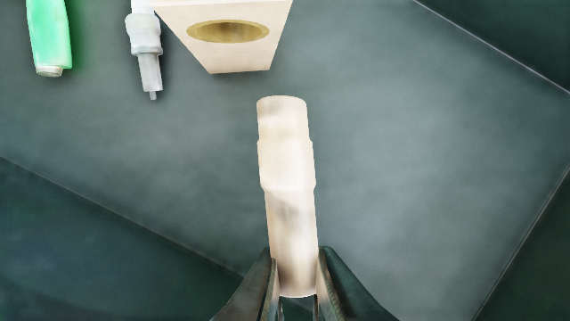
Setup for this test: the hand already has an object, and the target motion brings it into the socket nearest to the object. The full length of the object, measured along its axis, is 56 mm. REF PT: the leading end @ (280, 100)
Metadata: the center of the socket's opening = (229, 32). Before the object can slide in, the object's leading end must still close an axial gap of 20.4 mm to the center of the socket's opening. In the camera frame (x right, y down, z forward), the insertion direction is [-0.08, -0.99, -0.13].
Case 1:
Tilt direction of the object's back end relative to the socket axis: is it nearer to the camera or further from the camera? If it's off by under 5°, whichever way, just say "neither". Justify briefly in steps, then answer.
Leading end at (280, 100)
50 mm back along its center line: (294, 270)
If it were straight, that would be at (294, 260)
The difference has a component of 12.5 px nearer to the camera
At about 1.54 px/mm, that's 12.5 / 1.54 = 8.1 mm
Its back end leans asin(8.1 / 50) = 9° that way, so its leading end points further from the camera
Final answer: Nearer
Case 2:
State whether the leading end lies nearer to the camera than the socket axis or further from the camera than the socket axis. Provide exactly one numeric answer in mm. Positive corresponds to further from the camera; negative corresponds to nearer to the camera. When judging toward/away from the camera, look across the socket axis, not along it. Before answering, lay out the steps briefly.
Leading end at (280, 100), socket at (229, 32)
Gap along the axis ≈ 20.4 mm
Pushed straight in, it lands at (275, 28)
Its miss has a component of 1.1 px nearer to the camera
Scale that way ≈ 0.99 px/mm
Offset = 1.1 / 0.99 = 1.1 mm
Final answer: -1.1
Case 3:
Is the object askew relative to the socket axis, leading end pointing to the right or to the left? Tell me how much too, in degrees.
Right, 1°
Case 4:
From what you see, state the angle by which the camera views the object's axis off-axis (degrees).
77°
